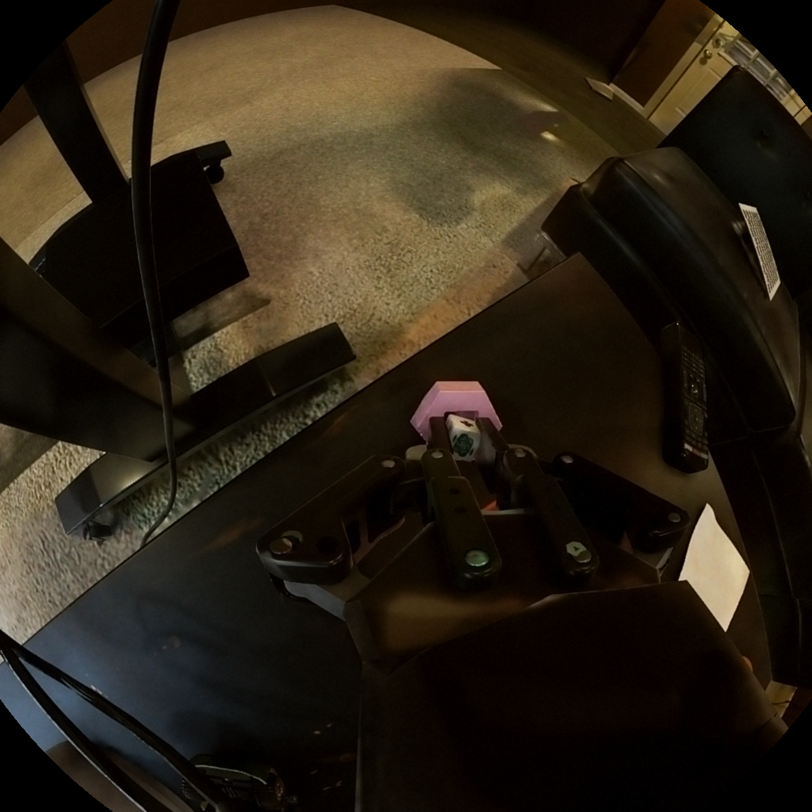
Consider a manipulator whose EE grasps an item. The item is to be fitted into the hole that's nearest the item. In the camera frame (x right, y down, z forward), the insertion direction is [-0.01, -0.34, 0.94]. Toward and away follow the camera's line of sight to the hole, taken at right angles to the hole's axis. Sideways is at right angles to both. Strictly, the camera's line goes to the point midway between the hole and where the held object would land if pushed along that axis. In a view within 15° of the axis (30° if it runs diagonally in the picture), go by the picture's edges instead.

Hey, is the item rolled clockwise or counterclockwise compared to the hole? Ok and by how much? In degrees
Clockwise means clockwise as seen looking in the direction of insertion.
clockwise, 19.3°

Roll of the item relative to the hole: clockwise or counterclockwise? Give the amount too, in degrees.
clockwise, 19.3°
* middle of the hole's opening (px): (460, 427)
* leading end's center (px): (457, 431)
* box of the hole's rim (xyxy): [442, 410, 479, 443]
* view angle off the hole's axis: 25.4°
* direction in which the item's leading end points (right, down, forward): [-0.01, -0.36, 0.93]
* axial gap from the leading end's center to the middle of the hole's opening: 2 mm
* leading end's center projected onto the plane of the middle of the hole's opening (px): (457, 429)
